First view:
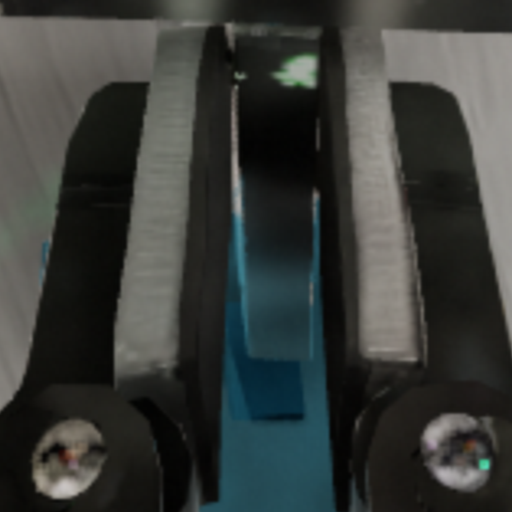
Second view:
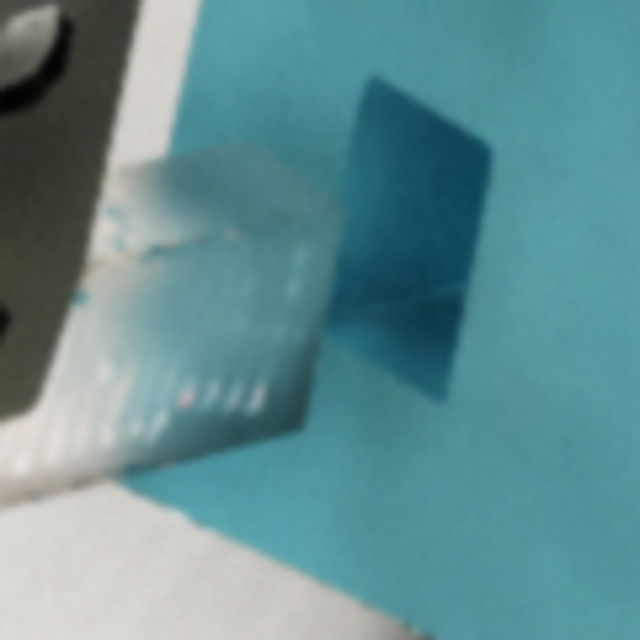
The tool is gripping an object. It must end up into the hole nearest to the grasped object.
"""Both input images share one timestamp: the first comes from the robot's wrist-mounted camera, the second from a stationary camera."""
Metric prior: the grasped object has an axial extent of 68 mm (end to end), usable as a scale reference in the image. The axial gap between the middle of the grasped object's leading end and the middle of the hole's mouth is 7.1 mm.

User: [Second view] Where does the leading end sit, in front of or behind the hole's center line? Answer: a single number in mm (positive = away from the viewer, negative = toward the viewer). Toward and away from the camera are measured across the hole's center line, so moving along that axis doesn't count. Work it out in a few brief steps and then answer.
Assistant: The second view: leading end at x=280, y=283, hole at x=405, y=238
The first view: leading end at x=274, y=309, hole at x=260, y=359
Let g be the gap along the axis, d the offset away from the second view's camera, and s the offset downward in the second view
s ≈ 0.9 mm
In the second view it looks 7.2 mm out along the axis: 0.58 g + 0.81 d = 7.2
In the first view it looks 3.1 mm across the axis (right is positive): 0.93 d - 0.37 s = 3.1
Solving: g = 7.3 mm, d = 3.7 mm
=> 3.7
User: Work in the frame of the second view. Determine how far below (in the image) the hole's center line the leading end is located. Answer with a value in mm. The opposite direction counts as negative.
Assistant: 0.9
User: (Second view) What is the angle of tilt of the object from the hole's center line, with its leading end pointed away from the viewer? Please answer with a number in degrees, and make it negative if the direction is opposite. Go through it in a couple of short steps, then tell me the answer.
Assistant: If it were straight, the object would be seen about 37° from end-on
It's seen about 43° from end-on
Its rear end leans 43 - 37 = 6° away from the viewer, so its leading end points toward the viewer
=> -6
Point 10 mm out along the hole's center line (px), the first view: x=250, y=322
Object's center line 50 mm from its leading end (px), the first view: x=268, y=41
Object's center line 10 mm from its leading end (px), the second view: x=152, y=309
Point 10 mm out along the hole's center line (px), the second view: x=299, y=262
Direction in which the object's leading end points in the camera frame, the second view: [0.65, -0.09, 0.75]
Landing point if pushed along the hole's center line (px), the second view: x=355, y=266
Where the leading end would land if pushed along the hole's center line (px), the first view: x=279, y=335
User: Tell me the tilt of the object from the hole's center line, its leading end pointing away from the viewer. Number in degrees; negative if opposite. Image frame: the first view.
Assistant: -1
